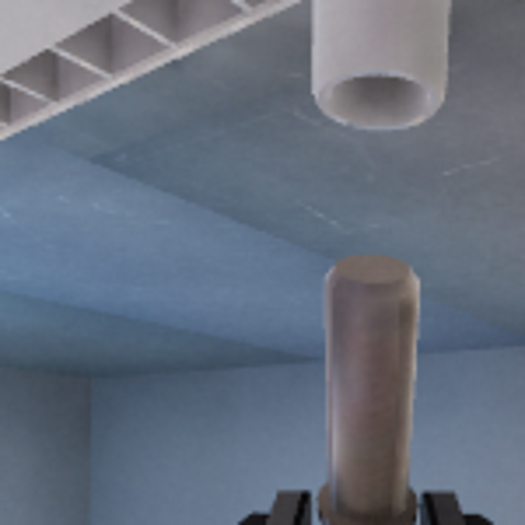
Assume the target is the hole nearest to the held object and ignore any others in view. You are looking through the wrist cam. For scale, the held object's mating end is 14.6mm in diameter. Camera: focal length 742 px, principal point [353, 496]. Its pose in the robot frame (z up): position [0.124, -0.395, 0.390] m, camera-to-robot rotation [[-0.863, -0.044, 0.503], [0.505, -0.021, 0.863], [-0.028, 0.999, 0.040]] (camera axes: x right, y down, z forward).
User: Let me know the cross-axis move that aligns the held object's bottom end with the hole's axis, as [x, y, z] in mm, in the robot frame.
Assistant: [1.2, 2.6, 0.0]

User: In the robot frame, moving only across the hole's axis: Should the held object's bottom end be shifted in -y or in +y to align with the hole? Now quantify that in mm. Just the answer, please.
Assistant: 2.6 mm +y

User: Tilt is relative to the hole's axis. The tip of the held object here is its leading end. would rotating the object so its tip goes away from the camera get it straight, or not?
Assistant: yes

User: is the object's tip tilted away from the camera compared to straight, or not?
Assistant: no

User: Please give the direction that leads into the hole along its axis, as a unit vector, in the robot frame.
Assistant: [0.00, 0.00, -1.00]

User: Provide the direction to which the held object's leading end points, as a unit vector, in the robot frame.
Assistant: [-0.30, -0.52, -0.80]

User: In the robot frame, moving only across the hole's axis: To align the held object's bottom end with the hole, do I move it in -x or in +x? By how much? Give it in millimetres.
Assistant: 1.2 mm +x

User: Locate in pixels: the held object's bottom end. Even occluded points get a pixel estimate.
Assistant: [372, 267]

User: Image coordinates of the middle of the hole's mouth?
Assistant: [378, 102]

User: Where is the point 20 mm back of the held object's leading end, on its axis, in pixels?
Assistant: [368, 384]

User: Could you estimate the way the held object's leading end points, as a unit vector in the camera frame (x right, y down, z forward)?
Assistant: [0.02, -0.78, -0.63]

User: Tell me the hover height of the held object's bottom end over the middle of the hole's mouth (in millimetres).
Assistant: 25.7

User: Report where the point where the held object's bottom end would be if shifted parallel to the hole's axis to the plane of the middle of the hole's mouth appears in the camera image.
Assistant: [377, 92]

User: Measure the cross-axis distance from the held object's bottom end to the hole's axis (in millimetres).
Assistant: 2.9
